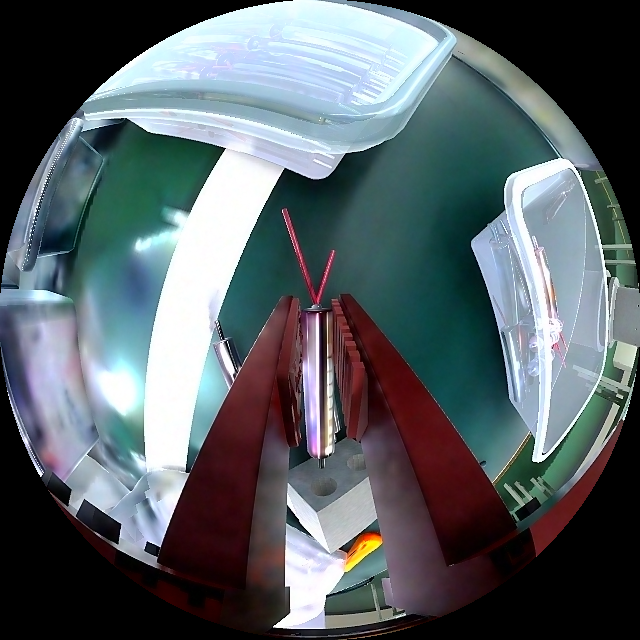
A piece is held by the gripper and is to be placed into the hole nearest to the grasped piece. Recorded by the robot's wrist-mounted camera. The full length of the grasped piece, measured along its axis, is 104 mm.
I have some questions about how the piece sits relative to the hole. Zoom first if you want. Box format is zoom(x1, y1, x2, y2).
zoom(260, 370, 400, 510)
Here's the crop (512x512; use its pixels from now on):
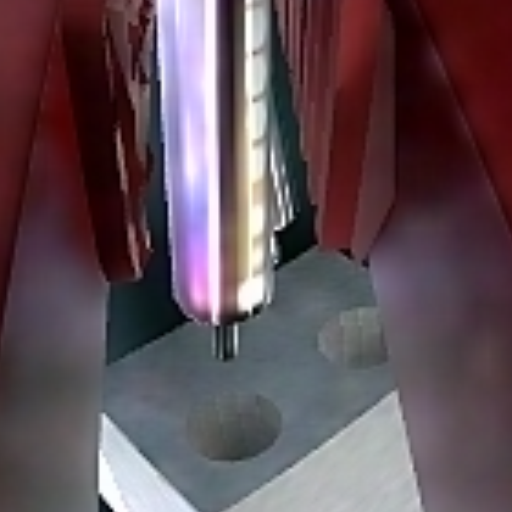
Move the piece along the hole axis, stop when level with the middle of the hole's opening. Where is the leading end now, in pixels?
[237, 411]
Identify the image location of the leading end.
[225, 354]
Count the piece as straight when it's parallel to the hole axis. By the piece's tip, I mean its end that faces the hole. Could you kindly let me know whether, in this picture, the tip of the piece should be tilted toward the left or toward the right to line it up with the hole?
The tip should be tilted toward the right.
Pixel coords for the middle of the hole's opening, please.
[233, 425]
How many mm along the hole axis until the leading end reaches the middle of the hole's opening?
12.1 mm
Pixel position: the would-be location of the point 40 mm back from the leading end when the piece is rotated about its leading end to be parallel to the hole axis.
[172, 85]
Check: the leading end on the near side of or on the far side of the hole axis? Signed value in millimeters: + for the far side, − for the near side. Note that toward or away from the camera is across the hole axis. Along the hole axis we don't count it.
2.4
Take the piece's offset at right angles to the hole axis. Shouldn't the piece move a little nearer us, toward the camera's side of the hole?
Yes
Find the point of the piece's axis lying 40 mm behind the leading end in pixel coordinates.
[214, 78]
